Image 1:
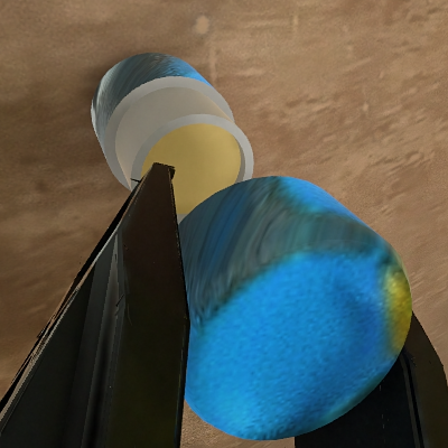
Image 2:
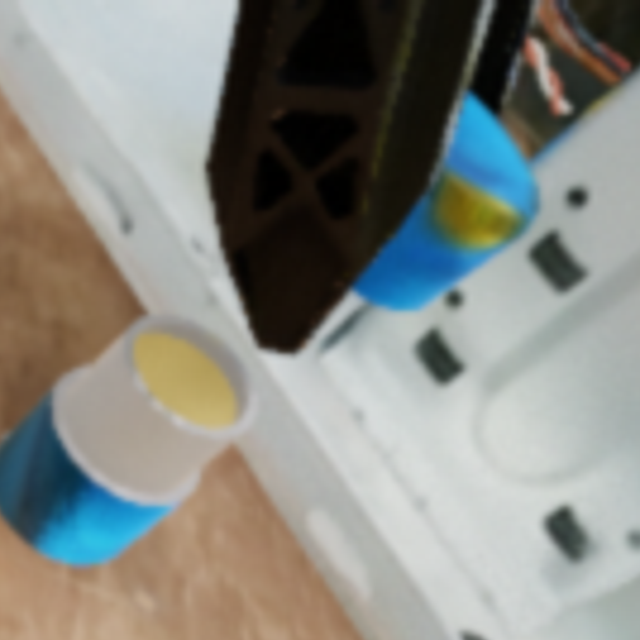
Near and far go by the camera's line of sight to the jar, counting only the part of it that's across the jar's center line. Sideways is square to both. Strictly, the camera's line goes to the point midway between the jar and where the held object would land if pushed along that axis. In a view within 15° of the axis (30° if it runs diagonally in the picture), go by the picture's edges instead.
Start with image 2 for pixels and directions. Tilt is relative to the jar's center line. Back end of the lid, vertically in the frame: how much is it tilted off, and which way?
5°, down

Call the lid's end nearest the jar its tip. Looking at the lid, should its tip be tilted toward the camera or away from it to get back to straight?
away

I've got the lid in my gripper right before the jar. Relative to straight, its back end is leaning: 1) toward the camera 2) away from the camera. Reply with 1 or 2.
2

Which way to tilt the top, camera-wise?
Toward the camera.
